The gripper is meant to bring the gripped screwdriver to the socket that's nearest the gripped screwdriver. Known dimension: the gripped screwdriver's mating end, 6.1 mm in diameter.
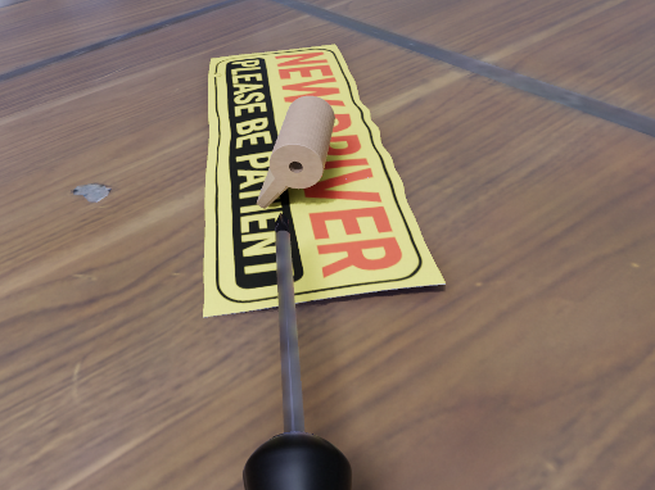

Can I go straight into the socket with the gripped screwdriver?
Not yet. Swing the gripped screwdriver's back end 12.4° to the left and 4.5° away from the viewer, pivoting on its leading end. Then push it straight in.
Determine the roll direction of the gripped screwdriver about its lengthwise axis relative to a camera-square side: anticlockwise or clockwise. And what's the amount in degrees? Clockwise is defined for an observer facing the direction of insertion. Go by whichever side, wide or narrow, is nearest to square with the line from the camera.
Can't tell exactly from this view: probably between 44.0° clockwise and 14.0° clockwise. A closer look or another angle would help.
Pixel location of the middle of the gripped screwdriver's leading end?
(281, 214)
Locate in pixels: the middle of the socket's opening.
(295, 167)
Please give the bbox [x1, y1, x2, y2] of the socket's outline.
[288, 161, 302, 173]
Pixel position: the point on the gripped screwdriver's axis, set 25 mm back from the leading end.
(283, 254)
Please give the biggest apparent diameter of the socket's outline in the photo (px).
14 px
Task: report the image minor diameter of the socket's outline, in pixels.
11 px
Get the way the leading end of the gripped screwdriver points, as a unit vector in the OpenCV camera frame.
[0.02, -0.61, 0.79]
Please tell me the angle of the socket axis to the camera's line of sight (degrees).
36.8°
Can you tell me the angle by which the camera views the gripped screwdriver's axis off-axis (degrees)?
39.2°
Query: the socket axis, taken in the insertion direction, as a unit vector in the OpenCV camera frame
[0.24, -0.62, 0.75]
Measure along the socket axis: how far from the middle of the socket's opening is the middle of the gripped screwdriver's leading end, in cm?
3.47 cm
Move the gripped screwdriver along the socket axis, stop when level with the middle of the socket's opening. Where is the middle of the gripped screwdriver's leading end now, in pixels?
(295, 167)
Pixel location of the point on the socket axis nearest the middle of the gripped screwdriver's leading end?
(281, 214)
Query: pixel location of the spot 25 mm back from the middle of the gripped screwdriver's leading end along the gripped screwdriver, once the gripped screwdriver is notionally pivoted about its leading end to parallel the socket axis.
(268, 255)
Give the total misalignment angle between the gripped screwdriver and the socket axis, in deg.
13.2°
